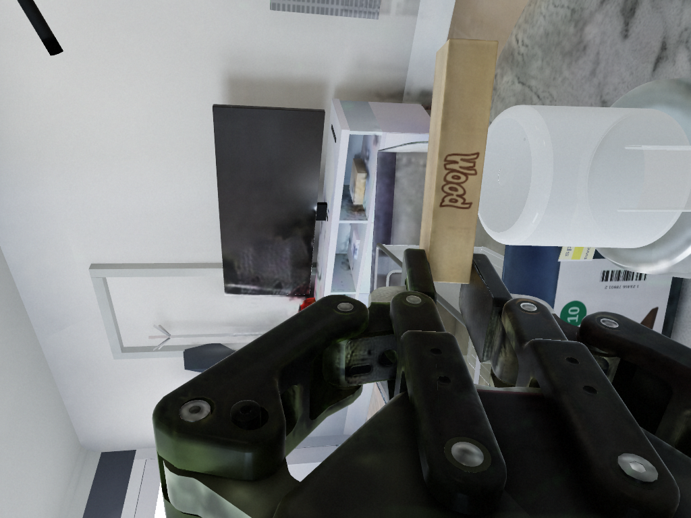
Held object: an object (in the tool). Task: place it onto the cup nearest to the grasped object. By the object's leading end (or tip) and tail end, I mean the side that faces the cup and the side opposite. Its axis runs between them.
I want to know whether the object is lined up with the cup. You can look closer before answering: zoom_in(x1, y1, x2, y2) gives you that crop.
zoom_in(341, 0, 691, 350)
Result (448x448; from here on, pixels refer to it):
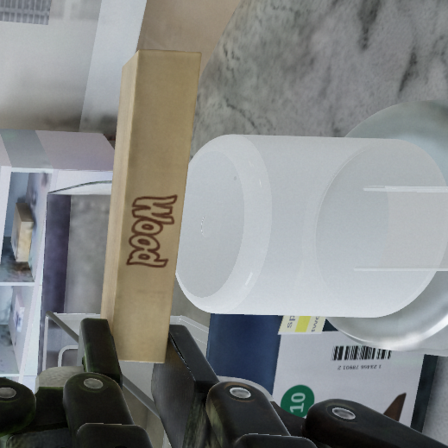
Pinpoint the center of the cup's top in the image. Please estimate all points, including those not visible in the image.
(203, 225)
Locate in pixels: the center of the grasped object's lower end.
(170, 214)
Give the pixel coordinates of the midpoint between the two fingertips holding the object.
(128, 353)
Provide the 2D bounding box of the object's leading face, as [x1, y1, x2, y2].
[146, 51, 202, 364]
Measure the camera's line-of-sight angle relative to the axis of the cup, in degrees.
62°
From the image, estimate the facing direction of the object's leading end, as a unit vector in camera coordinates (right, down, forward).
[1.00, 0.05, -0.02]
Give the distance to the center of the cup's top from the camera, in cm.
16.2 cm
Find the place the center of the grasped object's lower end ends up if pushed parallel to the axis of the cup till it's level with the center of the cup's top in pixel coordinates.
(191, 215)
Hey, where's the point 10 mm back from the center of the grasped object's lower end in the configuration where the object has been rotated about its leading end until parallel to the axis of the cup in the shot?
(134, 213)
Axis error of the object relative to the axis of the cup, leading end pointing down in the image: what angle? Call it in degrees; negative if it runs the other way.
1
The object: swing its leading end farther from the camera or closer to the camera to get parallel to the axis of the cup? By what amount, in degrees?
farther, 11°
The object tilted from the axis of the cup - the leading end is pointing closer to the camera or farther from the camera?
closer
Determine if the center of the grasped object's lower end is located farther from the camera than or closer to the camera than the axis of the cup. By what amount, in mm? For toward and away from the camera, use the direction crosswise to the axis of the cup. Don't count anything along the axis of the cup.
farther, 7.0 mm
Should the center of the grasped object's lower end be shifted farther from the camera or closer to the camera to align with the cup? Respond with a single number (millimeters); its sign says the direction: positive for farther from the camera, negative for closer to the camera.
-7.0
